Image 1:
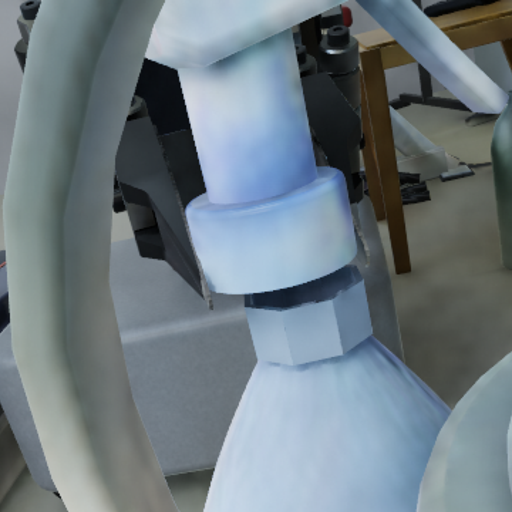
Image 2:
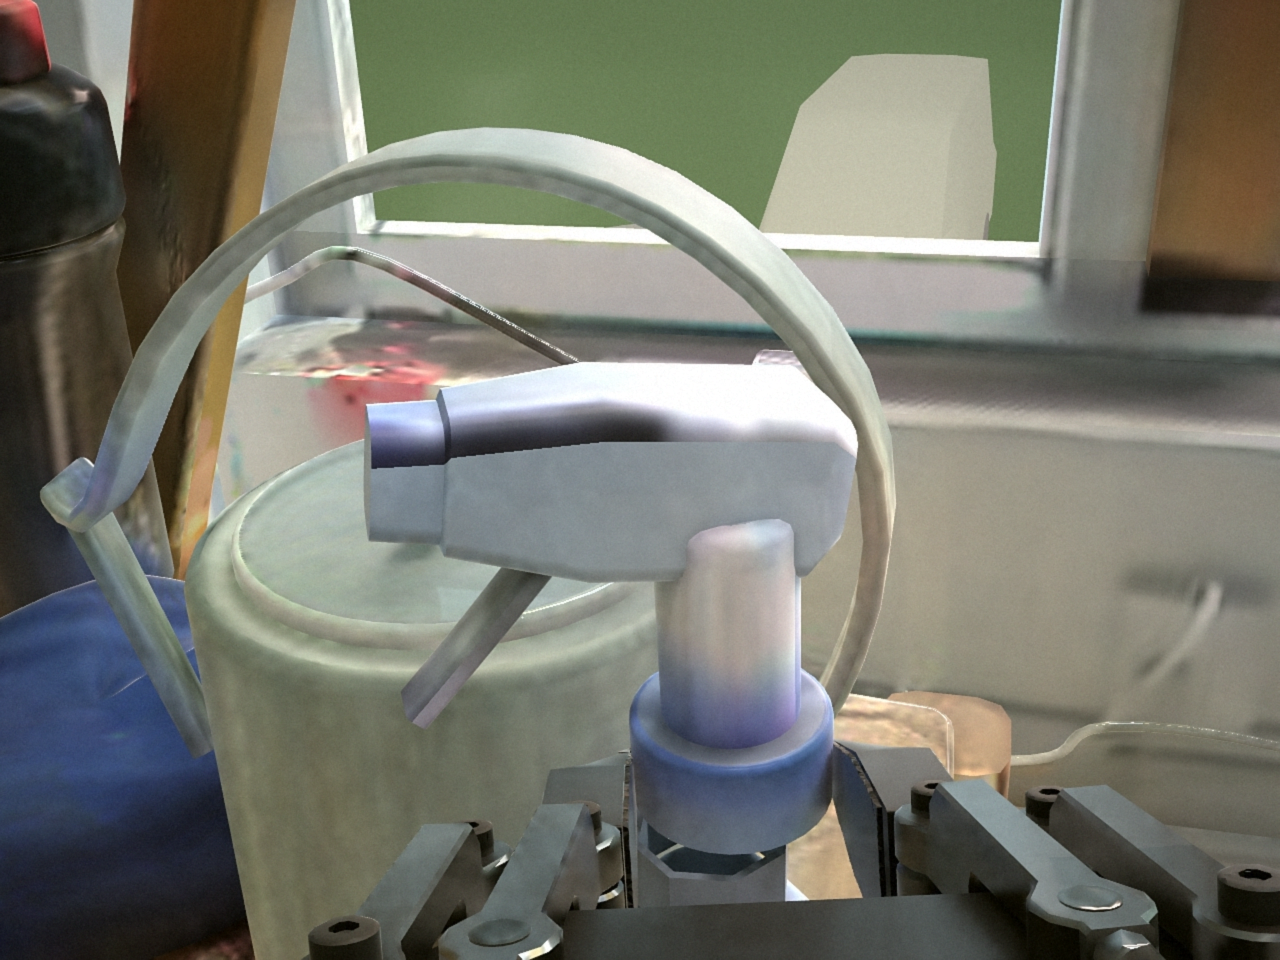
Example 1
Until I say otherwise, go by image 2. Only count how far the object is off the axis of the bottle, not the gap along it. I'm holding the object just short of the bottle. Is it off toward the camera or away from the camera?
It's off away from the camera.
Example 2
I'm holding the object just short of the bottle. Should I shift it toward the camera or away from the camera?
I should shift it toward the camera.
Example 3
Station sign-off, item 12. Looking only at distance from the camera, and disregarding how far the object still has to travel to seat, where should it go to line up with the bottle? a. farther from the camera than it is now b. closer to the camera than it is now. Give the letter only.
b
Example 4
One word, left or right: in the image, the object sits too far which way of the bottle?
right
